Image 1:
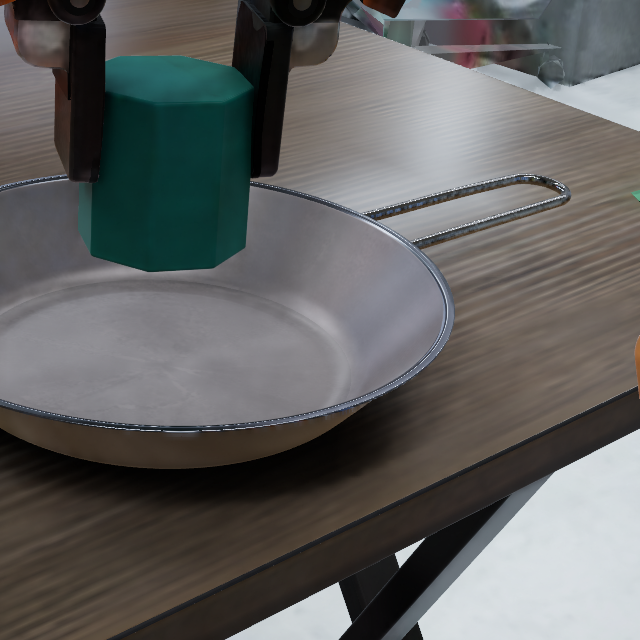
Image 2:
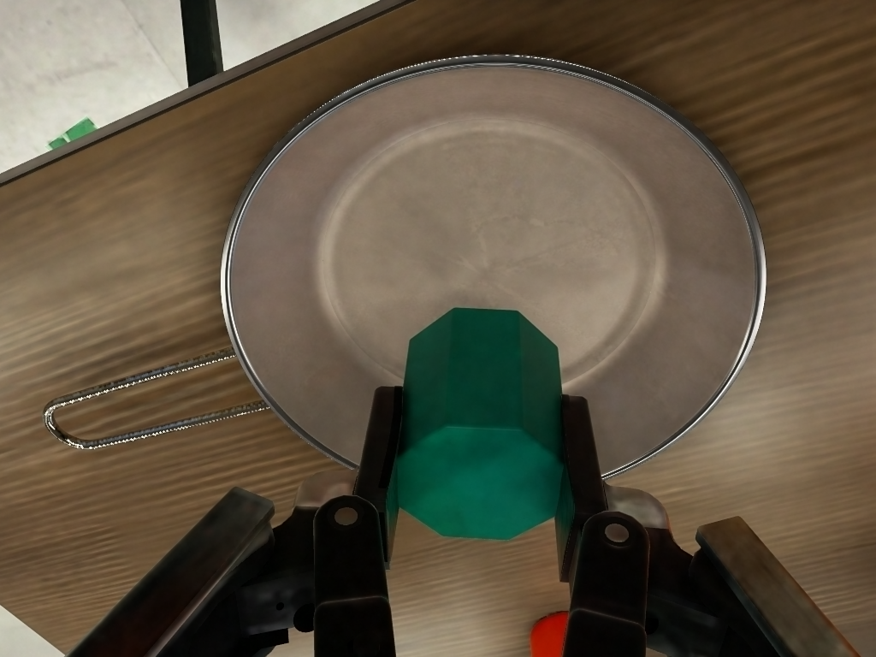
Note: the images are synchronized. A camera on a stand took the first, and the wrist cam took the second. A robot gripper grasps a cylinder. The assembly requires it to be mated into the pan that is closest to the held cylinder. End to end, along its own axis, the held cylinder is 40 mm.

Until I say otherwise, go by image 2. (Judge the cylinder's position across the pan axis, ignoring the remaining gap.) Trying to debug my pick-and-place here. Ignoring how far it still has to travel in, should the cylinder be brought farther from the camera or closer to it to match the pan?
Closer

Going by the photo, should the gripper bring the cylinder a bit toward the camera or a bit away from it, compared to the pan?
A bit toward the camera, 8.7 mm.

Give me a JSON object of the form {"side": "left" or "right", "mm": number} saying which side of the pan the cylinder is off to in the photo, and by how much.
{"side": "left", "mm": 1.6}

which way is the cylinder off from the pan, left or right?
left

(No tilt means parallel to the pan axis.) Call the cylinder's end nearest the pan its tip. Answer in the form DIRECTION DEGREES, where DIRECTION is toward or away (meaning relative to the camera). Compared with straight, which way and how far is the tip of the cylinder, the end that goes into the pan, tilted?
toward 2

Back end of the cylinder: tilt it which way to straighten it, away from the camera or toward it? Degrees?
Toward the camera, 2°
